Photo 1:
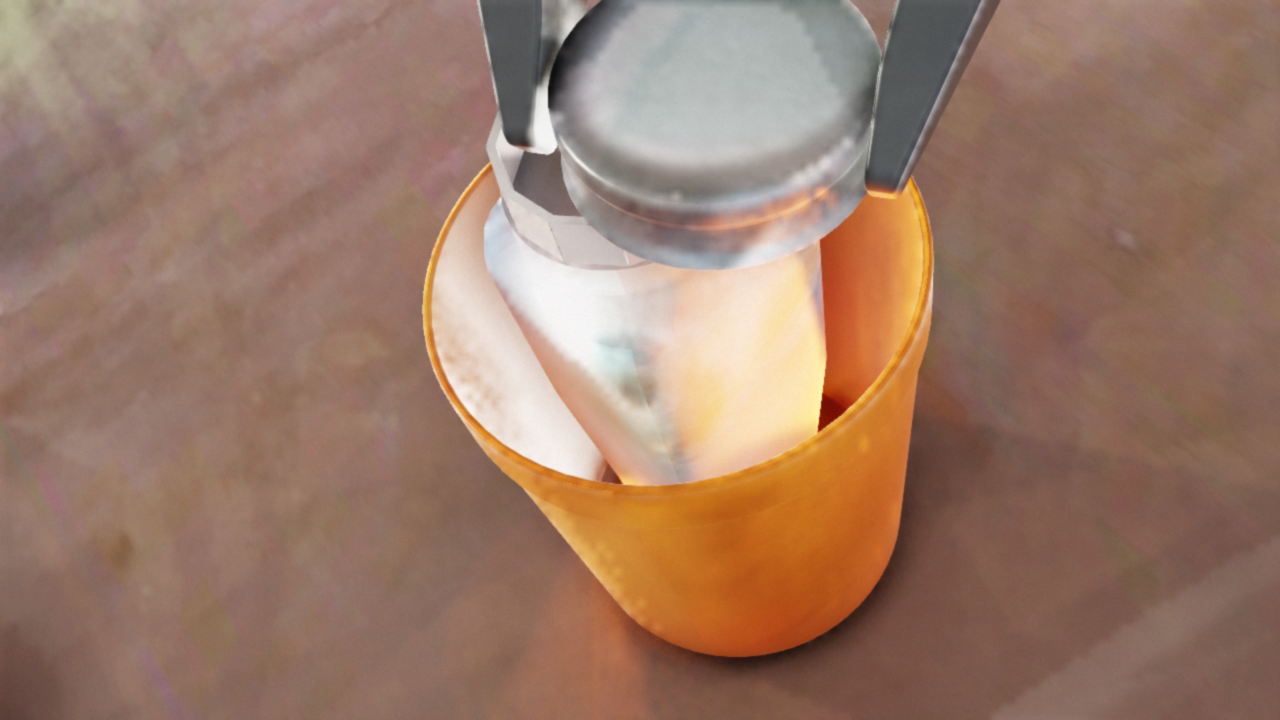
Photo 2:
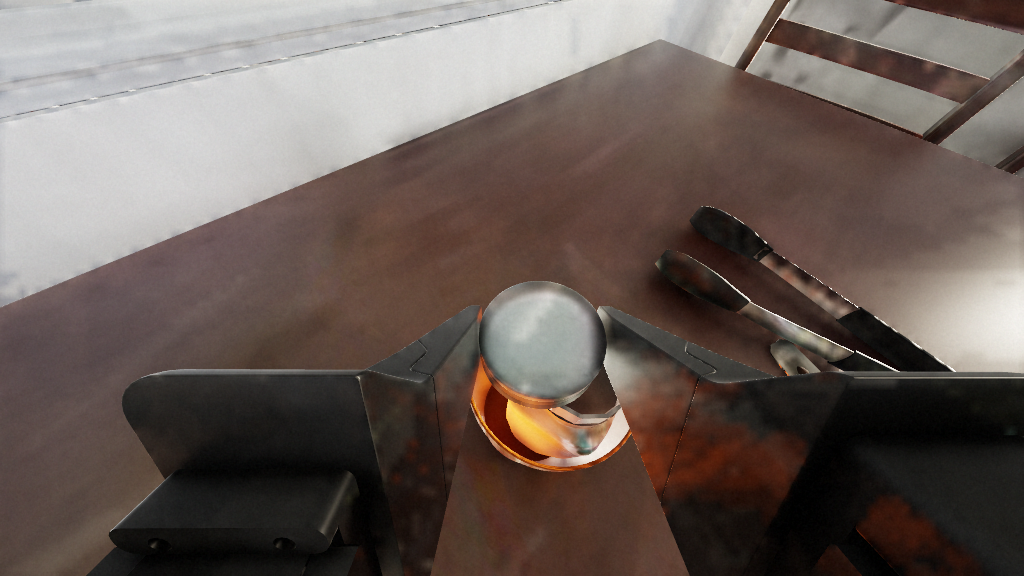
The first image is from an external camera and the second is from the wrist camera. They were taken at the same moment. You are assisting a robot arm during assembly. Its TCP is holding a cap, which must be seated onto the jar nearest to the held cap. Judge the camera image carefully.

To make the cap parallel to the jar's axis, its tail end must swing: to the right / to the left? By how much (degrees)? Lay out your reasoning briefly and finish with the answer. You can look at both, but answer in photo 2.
Lower end at [539, 347]
10 mm back along its center line: [541, 335]
If it were straight, that would be at [543, 335]
The difference has a component of 2.0 px to the left
At about 2.99 px/mm, that's 2.0 / 2.99 = 0.7 mm
Its tail end leans asin(0.7 / 10) = 4° that way, so its lower end points to the right
So: 4° right

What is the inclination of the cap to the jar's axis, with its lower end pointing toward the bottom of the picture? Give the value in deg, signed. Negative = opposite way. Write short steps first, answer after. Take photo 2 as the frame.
Lower end at [539, 347]
10 mm back along its center line: [541, 335]
If it were straight, that would be at [543, 335]
The difference has a component of 0.3 px toward the bottom of the picture
At about 2.78 px/mm, that's 0.3 / 2.78 = 0.1 mm
Its tail end leans asin(0.1 / 10) = 1° that way, so its lower end points toward the top of the picture
So: -1

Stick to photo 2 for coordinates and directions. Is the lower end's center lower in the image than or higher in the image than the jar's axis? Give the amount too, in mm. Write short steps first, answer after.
Lower end at [539, 347], jar at [585, 367]
Gap along the axis ≈ 4.2 mm
Pushed straight on, it lands at [537, 352]
Its miss has a component of 13.6 px toward the top of the picture
Scale that way ≈ 2.63 px/mm
Offset = 13.6 / 2.63 = 5.2 mm
So: 5.2 mm higher

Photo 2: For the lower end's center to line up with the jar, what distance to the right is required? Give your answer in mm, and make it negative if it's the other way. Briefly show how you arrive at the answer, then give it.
Lower end at [539, 347], jar at [585, 367]
Gap along the axis ≈ 4.2 mm
Pushed straight on, it lands at [537, 352]
Its miss has a component of 47.0 px to the left
Scale that way ≈ 2.68 px/mm
Offset = 47.0 / 2.68 = 17.5 mm
So: 17.5
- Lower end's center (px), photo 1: [720, 141]
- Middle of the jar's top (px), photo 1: [611, 125]
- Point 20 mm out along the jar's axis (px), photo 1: [578, 18]
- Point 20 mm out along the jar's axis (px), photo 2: [604, 345]
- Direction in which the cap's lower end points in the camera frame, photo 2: [-0.02, 0.55, 0.84]
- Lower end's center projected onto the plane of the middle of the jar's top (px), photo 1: [725, 162]

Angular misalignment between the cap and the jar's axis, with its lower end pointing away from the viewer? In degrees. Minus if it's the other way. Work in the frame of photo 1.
1

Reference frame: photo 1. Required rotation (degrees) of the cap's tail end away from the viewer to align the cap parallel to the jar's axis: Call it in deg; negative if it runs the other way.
1
